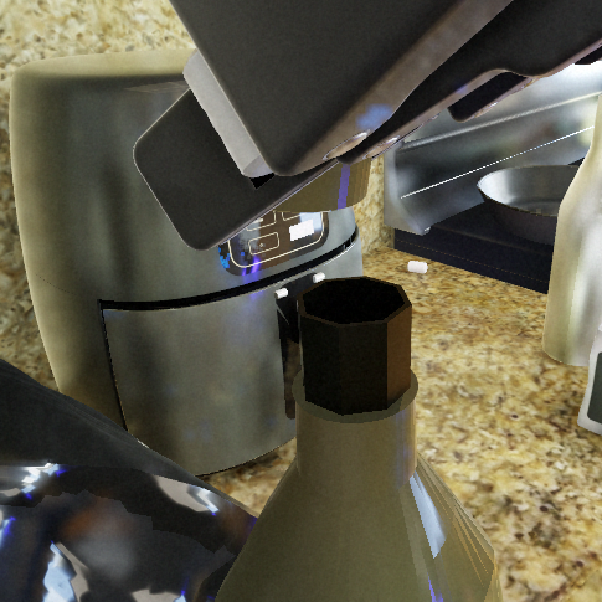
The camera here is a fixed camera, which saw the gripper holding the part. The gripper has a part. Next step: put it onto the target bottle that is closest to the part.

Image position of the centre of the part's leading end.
[284, 182]

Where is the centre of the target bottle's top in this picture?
[352, 299]

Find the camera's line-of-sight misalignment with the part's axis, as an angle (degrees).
71

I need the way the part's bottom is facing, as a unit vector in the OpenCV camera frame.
[-0.15, 0.87, 0.48]

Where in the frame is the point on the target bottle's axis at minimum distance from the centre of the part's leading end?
[349, 171]

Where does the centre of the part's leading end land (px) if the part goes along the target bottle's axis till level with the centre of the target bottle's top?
[294, 316]

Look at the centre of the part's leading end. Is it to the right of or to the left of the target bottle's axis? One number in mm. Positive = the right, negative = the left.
-13

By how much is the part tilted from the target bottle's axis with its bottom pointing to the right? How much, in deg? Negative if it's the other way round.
-8

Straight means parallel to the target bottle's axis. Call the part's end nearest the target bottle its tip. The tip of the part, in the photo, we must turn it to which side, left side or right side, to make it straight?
right

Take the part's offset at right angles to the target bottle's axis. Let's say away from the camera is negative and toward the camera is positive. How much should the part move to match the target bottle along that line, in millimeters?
-7 mm

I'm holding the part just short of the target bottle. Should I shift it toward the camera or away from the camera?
I should shift it away from the camera.

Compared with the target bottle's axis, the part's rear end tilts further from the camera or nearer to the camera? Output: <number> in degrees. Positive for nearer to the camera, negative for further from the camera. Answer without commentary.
3

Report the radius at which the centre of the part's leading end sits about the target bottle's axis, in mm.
15
